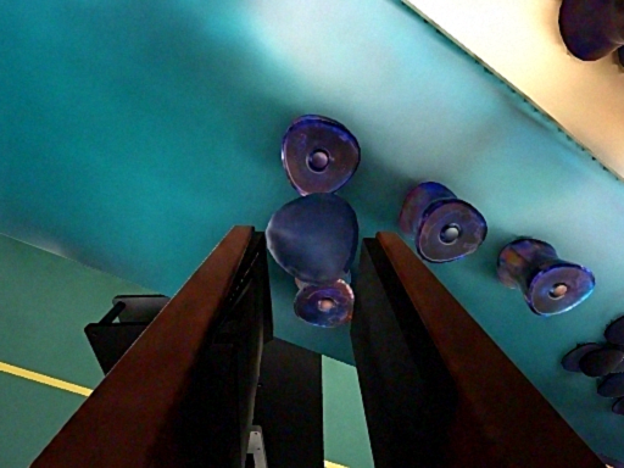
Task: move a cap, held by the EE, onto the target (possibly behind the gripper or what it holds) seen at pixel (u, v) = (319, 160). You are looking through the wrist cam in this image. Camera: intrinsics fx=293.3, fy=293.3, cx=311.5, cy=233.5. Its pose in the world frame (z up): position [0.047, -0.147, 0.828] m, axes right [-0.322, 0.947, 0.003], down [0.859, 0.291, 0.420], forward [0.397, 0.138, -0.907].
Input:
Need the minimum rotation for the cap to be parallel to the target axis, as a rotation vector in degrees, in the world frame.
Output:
[-6, 24, 0]

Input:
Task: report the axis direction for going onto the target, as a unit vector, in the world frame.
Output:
[0.00, 0.00, -1.00]

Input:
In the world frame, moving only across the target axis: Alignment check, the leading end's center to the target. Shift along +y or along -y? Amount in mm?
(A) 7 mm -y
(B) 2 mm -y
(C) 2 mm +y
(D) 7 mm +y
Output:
B

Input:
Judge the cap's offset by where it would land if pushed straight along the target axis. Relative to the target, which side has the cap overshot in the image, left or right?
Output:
Left

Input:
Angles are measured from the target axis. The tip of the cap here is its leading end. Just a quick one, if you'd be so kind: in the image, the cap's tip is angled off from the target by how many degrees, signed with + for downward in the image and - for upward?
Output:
+24.9°

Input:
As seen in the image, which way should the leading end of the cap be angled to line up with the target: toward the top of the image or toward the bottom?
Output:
top

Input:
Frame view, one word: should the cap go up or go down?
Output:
up

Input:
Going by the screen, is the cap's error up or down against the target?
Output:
The error is down on the screen.

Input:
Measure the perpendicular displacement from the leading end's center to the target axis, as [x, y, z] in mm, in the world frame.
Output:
[-11.2, -2.1, 0.0]
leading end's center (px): (314,238)
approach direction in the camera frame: [0.00, -0.42, 0.91]
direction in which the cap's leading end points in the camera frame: [-0.04, 0.00, 1.00]

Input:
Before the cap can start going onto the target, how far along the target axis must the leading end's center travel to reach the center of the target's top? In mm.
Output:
Hard to tell from nearly end-on: about 20 to 31 mm. A look from the side would settle it.
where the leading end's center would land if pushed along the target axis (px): (313,197)
